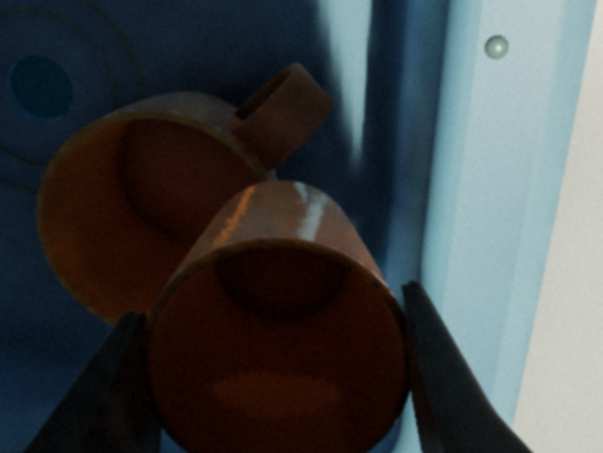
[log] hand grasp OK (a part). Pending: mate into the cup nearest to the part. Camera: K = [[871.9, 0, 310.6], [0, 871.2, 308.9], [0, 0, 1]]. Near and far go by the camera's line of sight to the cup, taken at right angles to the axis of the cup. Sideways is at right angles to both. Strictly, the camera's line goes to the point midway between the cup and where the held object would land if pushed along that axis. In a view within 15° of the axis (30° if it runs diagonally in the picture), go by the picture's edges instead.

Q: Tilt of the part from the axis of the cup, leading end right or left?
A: left
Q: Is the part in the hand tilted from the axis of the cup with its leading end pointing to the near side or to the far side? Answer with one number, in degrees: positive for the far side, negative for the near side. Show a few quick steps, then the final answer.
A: Leading end at (282, 251)
50 mm back along its center line: (277, 361)
If it were straight, that would be at (251, 392)
The difference has a component of 36.3 px to the near side
At about 5.43 px/mm, that's 36.3 / 5.43 = 6.7 mm
Its rear end leans asin(6.7 / 50) = 8° that way, so its leading end points to the far side
Final answer: +8
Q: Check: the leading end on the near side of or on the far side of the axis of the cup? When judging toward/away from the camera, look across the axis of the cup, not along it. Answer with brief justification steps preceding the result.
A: Leading end at (282, 251), cup at (159, 234)
Gap along the axis ≈ 22.8 mm
Pushed straight in, it lands at (291, 207)
Its miss has a component of 71.8 px to the near side
Scale that way ≈ 3.93 px/mm
Offset = 71.8 / 3.93 = 18.3 mm
Final answer: near side
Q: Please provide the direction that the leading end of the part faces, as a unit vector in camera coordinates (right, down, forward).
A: [-0.02, -0.40, 0.92]
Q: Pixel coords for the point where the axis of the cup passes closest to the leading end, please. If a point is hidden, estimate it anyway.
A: (136, 279)
